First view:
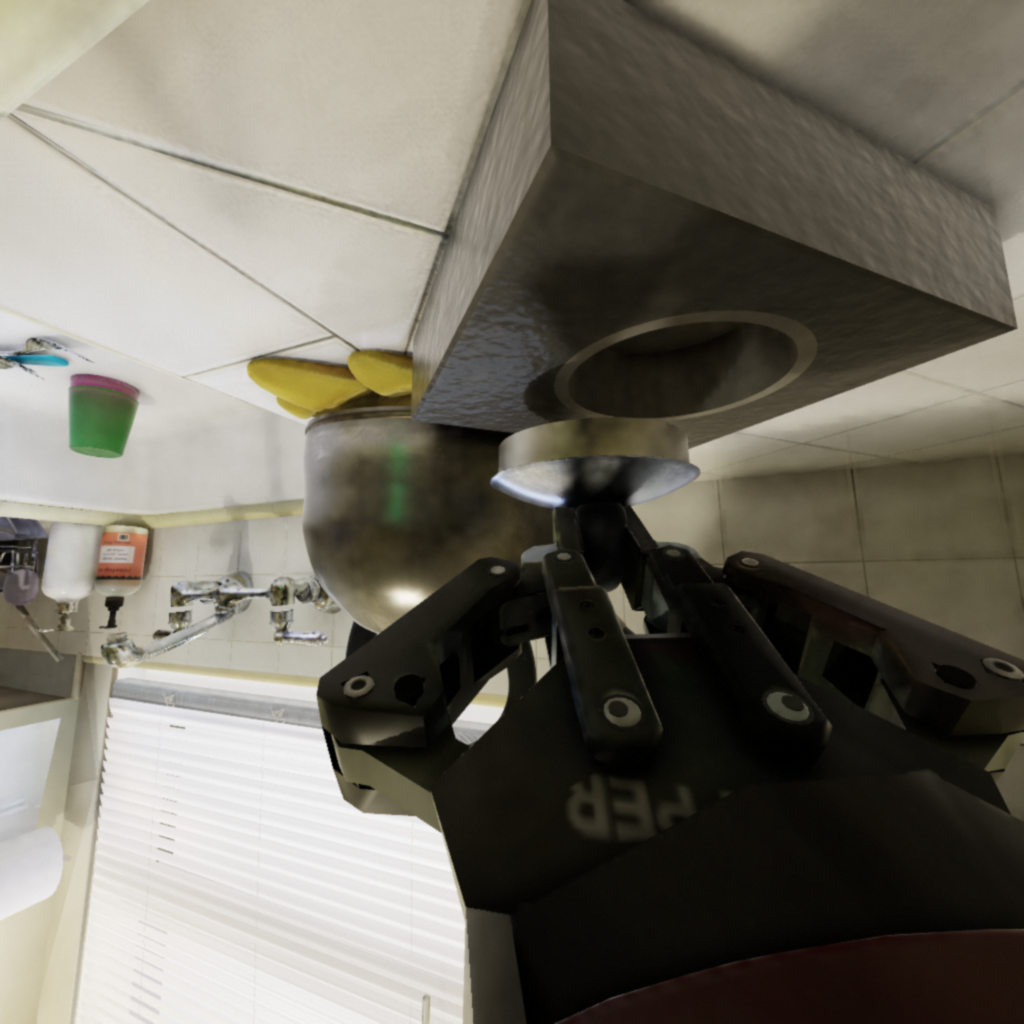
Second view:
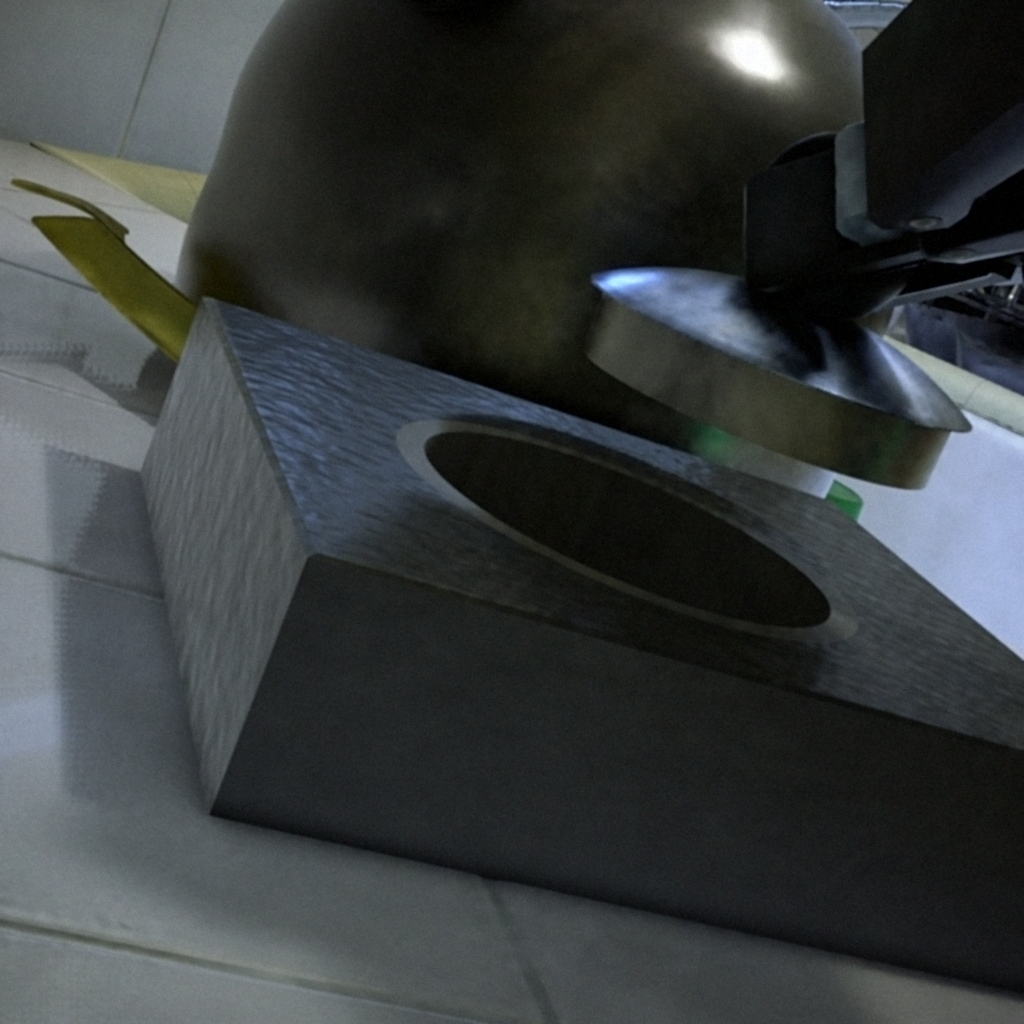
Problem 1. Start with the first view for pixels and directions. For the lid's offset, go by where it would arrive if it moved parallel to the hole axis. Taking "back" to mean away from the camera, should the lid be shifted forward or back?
forward

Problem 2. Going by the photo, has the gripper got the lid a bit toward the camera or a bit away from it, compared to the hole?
A bit away from the camera, 0.9 mm.

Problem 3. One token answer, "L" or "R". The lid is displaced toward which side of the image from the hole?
L

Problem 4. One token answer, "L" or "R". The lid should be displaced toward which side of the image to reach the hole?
R

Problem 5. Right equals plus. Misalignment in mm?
-30.7 mm
